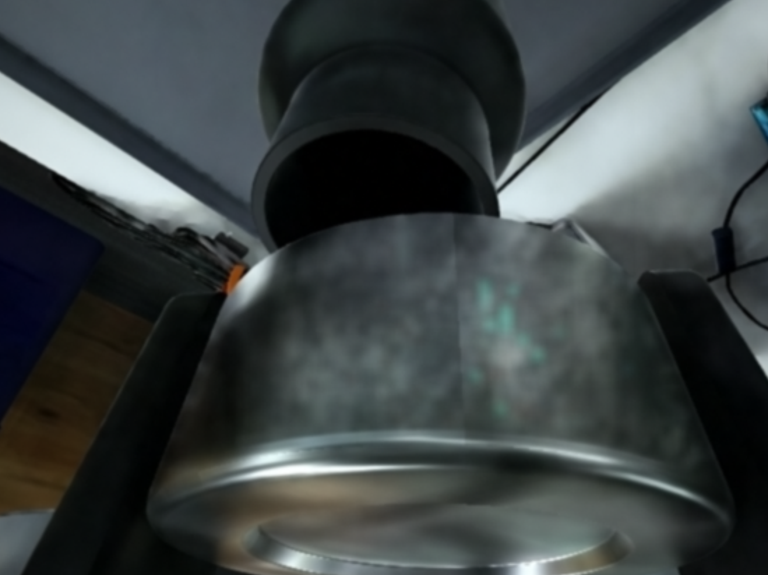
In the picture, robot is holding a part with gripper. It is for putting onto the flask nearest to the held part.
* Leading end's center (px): [433, 368]
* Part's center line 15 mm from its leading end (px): [434, 481]
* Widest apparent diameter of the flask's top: 251 px
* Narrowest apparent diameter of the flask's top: 192 px
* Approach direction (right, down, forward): [0.03, -0.73, 0.68]
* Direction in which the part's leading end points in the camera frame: [0.02, -0.75, 0.66]
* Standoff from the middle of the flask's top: 34.4 mm
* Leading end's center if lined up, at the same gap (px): [354, 382]
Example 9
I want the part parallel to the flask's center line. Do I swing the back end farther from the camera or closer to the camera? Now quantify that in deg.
1.3° closer
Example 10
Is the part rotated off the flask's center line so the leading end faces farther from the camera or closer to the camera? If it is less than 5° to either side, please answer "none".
none
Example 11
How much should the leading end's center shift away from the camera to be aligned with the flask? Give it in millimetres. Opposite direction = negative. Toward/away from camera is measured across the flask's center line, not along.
5.4
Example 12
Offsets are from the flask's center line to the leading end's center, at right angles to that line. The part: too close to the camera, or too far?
Too close
